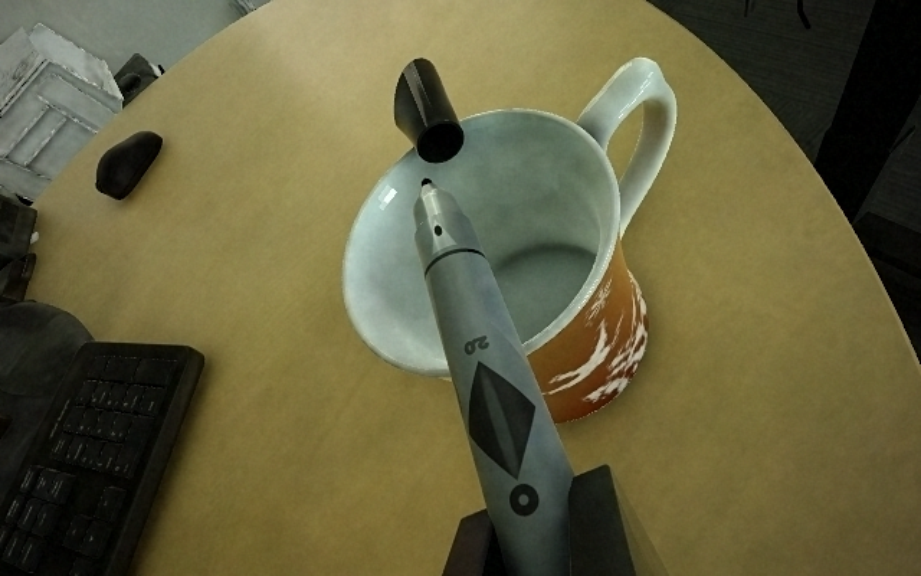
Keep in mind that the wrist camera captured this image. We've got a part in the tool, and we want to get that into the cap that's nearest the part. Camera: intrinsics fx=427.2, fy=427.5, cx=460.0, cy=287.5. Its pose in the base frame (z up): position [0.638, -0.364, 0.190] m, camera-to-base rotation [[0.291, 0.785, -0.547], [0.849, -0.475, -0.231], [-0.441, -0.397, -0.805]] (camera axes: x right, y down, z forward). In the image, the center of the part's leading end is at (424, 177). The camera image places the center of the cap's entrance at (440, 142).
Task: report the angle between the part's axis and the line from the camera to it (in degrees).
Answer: 38
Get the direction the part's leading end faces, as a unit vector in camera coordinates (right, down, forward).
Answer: [-0.25, -0.76, 0.60]
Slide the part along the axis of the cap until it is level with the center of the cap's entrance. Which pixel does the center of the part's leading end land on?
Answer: (407, 134)
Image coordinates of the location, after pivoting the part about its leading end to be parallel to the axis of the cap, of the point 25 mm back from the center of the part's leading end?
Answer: (449, 241)
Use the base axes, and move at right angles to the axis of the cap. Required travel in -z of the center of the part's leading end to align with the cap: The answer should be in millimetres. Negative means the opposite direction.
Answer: 9.6
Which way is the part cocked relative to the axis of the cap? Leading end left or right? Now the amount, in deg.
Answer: 1 degree right
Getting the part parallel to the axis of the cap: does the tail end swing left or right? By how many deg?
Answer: 1 degree right
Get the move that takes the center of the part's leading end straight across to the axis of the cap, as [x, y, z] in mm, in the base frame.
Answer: [-0.1, 6.6, -9.6]
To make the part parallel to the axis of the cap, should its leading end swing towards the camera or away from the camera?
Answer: towards
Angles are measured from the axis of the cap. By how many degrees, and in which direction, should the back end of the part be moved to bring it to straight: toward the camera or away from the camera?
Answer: 5°, away from the camera
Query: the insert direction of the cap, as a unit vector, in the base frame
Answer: [-1.00, 0.00, 0.01]
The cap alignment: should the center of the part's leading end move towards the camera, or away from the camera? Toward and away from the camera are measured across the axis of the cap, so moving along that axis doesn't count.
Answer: away
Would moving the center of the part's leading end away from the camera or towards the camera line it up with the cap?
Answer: away
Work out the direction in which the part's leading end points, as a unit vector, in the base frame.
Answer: [-1.00, 0.00, -0.07]
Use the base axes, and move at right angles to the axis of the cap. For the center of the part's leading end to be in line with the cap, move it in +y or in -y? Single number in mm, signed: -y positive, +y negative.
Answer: -6.6
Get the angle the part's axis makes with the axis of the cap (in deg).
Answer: 5
